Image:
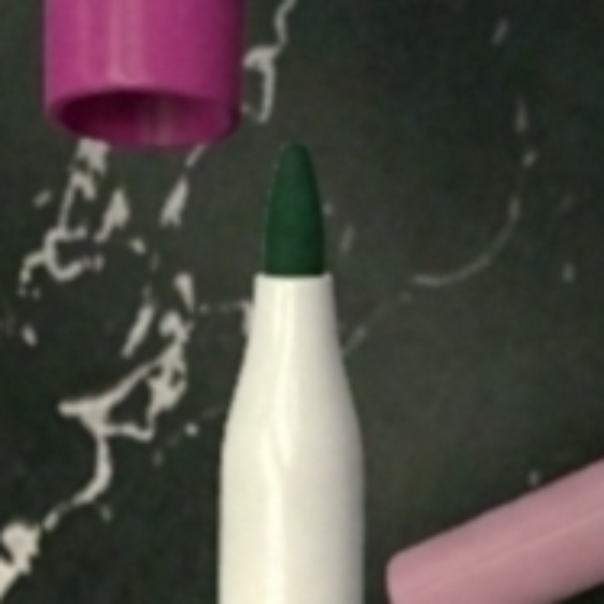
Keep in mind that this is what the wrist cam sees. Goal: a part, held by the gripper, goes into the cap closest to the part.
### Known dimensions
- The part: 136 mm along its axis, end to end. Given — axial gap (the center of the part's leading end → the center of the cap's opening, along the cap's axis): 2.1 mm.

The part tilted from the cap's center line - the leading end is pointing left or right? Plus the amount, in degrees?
left, 1°

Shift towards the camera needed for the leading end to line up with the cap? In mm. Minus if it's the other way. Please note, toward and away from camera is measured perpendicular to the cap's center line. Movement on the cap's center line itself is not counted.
-4.1

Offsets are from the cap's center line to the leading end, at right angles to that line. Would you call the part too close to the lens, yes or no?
Yes

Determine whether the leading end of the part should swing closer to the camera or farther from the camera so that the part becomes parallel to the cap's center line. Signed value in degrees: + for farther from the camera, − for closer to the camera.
19

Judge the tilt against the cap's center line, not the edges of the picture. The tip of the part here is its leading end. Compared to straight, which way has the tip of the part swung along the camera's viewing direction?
Toward the camera

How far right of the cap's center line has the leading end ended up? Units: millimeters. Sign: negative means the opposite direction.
8.2

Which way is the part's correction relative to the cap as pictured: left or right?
Left
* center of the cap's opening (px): x=143, y=119
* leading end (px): x=295, y=141
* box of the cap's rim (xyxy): [59, 91, 227, 145]
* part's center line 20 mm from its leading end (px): x=292, y=517
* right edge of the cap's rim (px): x=228, y=122
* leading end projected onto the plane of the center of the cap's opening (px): x=295, y=100
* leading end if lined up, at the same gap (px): x=143, y=159
